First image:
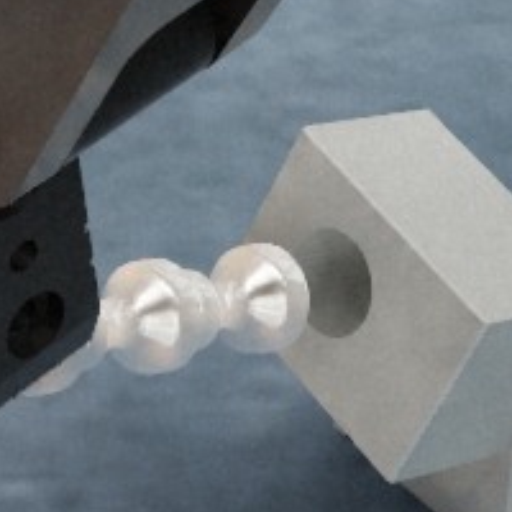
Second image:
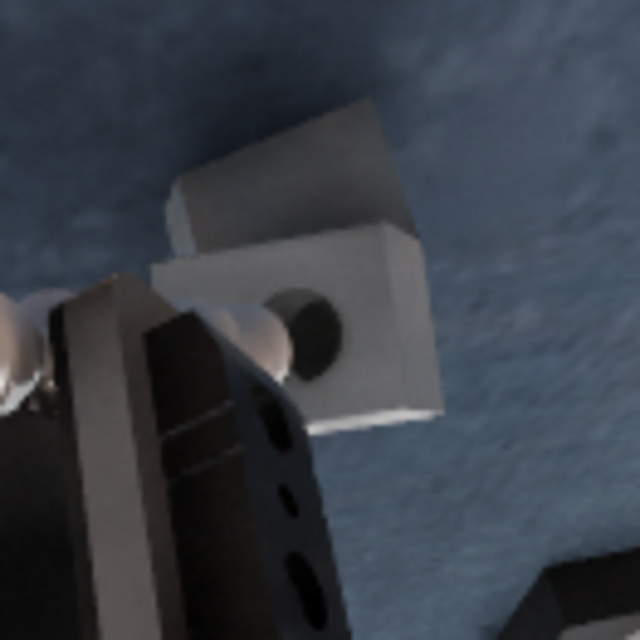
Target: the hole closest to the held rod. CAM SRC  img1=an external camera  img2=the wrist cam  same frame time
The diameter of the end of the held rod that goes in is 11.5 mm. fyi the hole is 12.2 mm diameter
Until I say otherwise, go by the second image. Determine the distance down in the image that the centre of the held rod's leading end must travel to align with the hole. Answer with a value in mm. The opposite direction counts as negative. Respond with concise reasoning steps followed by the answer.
Leading end at (248, 351), hole at (296, 335)
Gap along the axis ≈ 12.6 mm
Pushed straight in, it lands at (280, 358)
Its miss has a component of 26.0 px down in the image
Scale that way ≈ 7.83 px/mm
Offset = 26.0 / 7.83 = 3.3 mm
So: -3.3
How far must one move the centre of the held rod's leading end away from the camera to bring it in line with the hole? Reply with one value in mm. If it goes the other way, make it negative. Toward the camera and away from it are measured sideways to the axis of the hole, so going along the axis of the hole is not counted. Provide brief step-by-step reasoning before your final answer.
The second image: leading end at (248, 351), hole at (296, 335)
The first image: leading end at (271, 296), hole at (331, 283)
Let g be the gap along the axis, d the offset away from the second image's camera, and s the offset downward in the second image
s ≈ 3.3 mm
In the second image it looks 5.1 mm out along the axis: 0.31 g + 0.95 d - 0.02 s = 5.1
In the first image it looks 6.4 mm out along the axis: 0.71 g - 0.23 d - 0.67 s = 6.4
Solving: g = 12.6 mm, d = 1.3 mm
So: -1.3
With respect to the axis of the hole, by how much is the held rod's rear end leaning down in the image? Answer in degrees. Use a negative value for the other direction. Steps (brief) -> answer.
Leading end at (248, 351)
50 mm back along its center line: (56, 353)
If it were straight, that would be at (67, 314)
The difference has a component of 40.8 px down in the image
At about 10.97 px/mm, that's 40.8 / 10.97 = 3.7 mm
Its rear end leans asin(3.7 / 50) = 4° that way, so its leading end points up in the image
So: 4
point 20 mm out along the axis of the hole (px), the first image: (198, 309)
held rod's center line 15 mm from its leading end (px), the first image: (174, 312)
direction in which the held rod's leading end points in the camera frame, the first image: [0.73, -0.10, 0.67]
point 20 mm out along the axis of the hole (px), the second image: (244, 321)
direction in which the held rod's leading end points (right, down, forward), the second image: [0.30, 0.04, 0.95]
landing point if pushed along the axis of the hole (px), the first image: (354, 280)
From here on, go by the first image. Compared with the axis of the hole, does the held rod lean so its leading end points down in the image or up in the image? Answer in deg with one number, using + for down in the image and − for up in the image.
1
